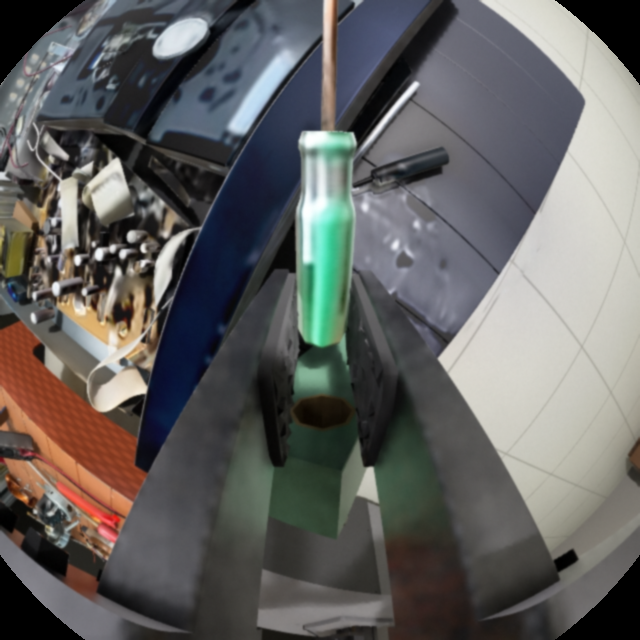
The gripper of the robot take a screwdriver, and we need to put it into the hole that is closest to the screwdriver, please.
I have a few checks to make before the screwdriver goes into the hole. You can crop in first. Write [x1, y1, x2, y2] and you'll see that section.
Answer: [200, 130, 550, 480]
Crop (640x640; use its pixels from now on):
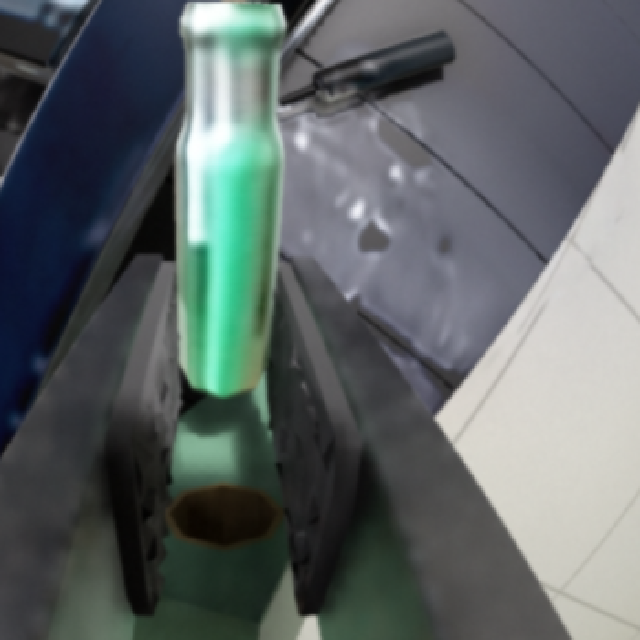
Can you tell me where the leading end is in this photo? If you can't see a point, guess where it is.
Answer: [223, 374]
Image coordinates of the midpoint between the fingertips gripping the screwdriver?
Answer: [224, 332]
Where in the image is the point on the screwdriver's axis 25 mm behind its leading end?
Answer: [227, 233]
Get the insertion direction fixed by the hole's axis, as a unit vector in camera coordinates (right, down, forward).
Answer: [0.00, 0.97, 0.26]
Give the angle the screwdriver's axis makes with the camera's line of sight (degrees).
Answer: 47 degrees
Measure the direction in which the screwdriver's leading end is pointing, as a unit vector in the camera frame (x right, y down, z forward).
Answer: [-0.02, 0.77, 0.64]
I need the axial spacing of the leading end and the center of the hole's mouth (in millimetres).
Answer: 25.4 mm
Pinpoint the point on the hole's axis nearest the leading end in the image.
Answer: [223, 377]
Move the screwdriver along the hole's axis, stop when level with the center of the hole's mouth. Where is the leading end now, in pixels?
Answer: [223, 507]
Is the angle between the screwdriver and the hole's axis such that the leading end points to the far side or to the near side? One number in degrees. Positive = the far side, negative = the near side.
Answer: 25
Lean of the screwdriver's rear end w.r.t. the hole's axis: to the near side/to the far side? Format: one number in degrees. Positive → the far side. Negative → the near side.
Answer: -25
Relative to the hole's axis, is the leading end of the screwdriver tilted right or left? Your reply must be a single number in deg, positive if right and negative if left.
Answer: -1
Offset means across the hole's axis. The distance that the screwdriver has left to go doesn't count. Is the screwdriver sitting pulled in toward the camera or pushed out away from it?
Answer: Pushed out away from the camera, 1.9 mm.
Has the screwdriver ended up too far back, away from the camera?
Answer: Yes
